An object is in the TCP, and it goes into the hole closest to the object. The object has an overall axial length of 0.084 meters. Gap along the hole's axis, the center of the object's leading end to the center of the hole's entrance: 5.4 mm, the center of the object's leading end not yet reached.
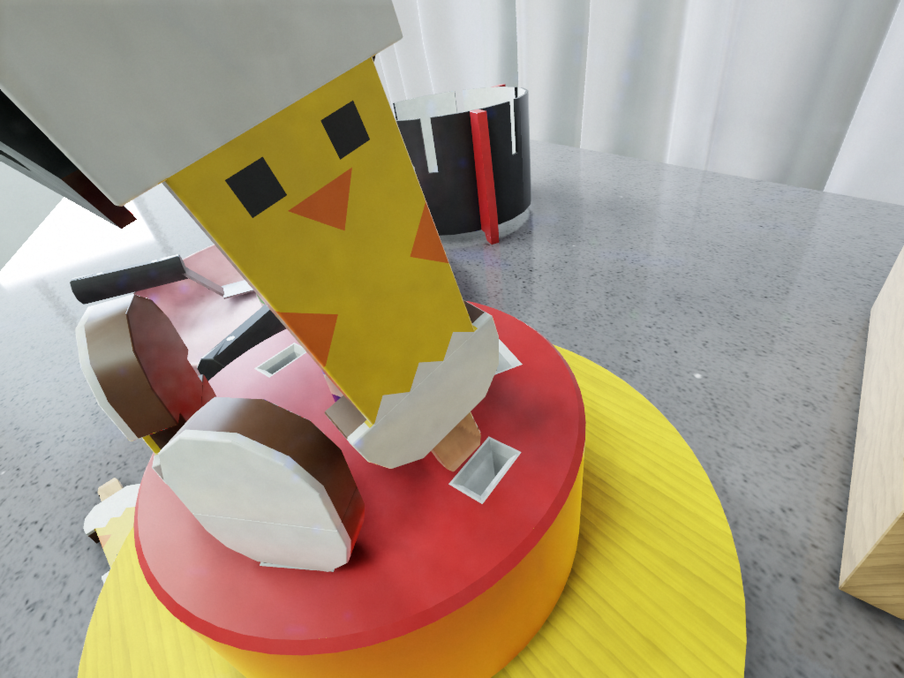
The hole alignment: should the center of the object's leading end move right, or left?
right
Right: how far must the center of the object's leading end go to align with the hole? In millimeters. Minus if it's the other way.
3.6
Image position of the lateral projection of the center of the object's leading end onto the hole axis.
(483, 450)
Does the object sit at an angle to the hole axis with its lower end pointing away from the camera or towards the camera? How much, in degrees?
away, 12°
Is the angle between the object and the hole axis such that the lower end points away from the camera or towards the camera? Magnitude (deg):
away, 12°
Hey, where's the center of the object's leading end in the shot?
(465, 456)
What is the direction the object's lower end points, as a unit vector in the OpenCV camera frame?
[0.28, 0.63, 0.72]
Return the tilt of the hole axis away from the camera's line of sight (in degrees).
38°
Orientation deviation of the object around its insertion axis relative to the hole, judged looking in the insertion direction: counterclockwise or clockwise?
clockwise
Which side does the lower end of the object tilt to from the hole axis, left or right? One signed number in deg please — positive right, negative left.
10
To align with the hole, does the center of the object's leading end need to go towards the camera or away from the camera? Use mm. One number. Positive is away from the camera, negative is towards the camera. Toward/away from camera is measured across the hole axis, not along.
0.8
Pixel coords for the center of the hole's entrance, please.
(485, 467)
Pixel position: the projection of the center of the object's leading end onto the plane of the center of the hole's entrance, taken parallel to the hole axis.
(468, 473)
